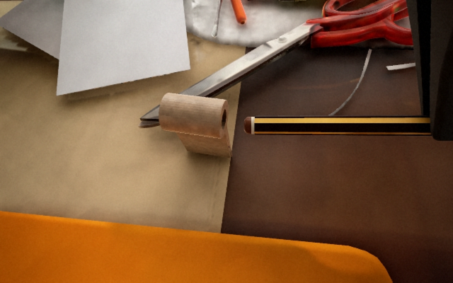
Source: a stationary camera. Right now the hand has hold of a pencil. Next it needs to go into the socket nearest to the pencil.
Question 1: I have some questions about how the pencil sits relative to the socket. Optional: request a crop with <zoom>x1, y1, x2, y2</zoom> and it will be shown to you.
<zoom>180, 40, 330, 190</zoom>
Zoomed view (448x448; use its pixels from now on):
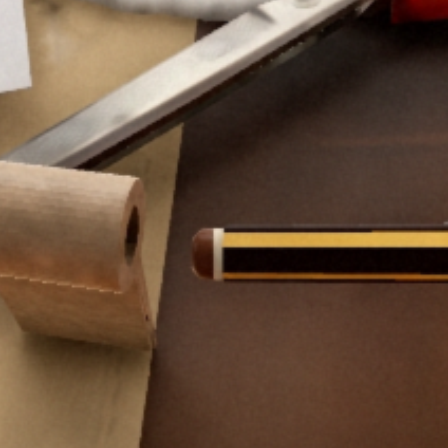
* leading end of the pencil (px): x=192, y=254
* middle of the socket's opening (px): x=132, y=236
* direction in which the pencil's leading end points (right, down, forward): [-0.99, -0.01, 0.16]
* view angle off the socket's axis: 78 degrees
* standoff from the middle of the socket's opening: 8.6 mm
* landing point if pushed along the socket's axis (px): x=128, y=245
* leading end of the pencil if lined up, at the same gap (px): x=195, y=244

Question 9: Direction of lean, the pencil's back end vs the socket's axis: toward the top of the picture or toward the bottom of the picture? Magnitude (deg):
up, 8 degrees

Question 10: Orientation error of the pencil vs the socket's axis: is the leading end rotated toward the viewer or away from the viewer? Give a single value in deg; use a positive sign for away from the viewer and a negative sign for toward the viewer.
-2

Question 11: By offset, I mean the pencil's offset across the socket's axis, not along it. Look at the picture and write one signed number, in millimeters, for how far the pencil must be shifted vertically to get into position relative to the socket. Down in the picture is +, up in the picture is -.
-1.3 mm
